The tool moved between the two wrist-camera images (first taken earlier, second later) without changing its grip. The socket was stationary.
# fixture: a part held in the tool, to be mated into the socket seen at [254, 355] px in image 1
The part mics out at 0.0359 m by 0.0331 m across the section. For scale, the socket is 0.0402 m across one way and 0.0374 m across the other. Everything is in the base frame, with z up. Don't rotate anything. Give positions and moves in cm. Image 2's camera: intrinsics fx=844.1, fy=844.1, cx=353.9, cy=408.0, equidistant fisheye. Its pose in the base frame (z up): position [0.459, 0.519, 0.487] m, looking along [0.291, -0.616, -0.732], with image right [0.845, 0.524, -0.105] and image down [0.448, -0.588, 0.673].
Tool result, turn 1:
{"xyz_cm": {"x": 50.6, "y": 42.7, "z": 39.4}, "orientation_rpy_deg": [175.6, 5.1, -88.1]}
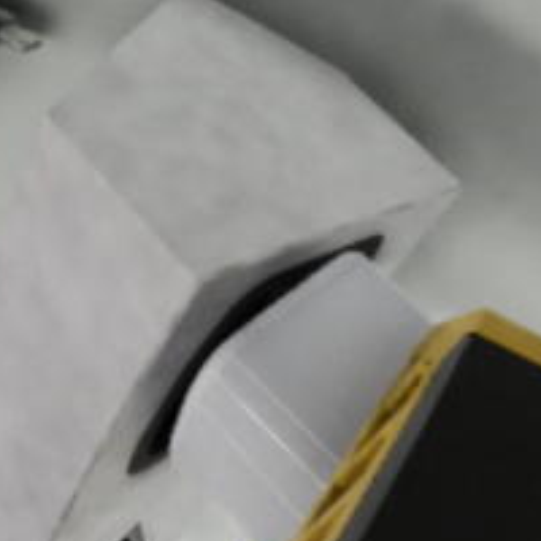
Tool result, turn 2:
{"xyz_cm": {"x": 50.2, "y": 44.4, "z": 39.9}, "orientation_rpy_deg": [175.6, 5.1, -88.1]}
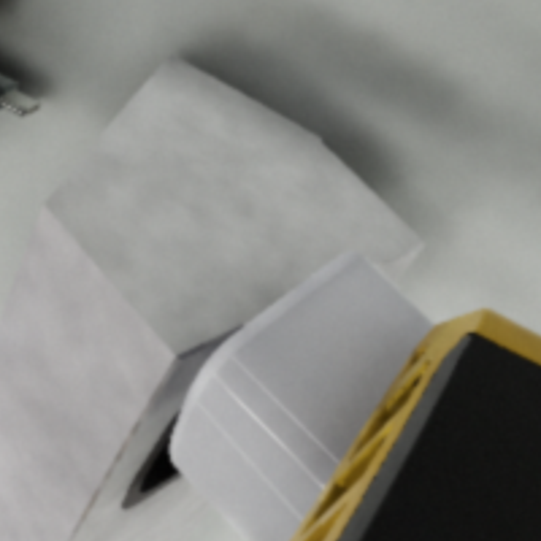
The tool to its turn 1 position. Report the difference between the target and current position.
{"x": 0.4, "y": -1.7, "z": -0.5}
